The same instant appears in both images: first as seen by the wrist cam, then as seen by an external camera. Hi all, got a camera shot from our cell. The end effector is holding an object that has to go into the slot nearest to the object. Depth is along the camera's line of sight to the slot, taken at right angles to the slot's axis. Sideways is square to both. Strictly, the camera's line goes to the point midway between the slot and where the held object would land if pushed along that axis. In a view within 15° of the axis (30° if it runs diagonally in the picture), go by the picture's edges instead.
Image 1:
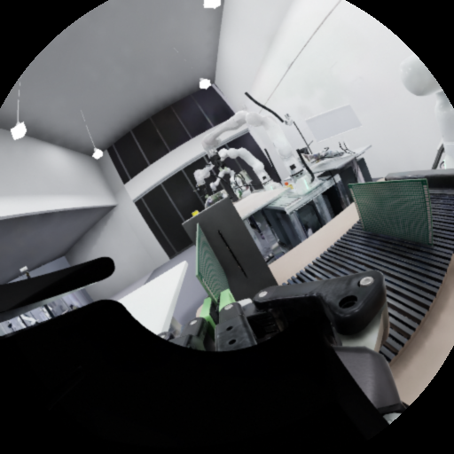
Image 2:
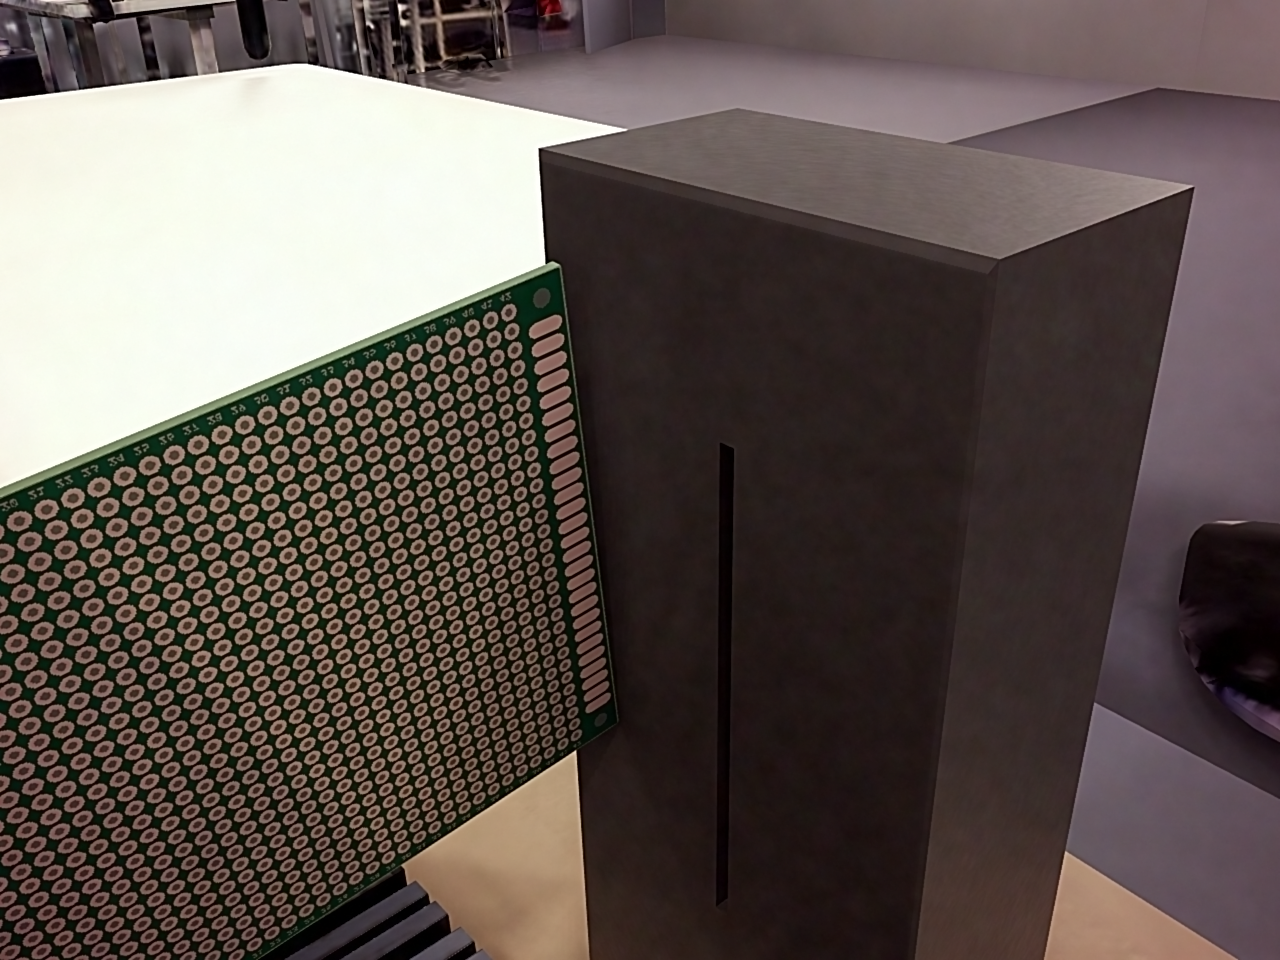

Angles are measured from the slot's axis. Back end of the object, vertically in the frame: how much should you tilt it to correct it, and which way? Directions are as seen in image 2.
3°, up
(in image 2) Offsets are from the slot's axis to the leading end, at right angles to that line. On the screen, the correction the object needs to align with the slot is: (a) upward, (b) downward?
(b) downward
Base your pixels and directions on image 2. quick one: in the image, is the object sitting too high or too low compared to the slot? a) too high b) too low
a
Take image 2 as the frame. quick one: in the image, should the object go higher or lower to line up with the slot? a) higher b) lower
b
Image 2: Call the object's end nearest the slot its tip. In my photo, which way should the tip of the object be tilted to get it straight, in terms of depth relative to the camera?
Away from the camera
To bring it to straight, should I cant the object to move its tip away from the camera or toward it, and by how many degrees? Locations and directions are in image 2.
Tip away from the camera, 8°
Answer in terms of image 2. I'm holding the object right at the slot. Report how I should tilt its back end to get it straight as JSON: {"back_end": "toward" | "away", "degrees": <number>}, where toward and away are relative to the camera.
{"back_end": "toward", "degrees": 8}
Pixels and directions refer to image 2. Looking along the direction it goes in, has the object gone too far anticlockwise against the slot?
No
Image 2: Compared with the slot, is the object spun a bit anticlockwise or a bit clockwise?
clockwise
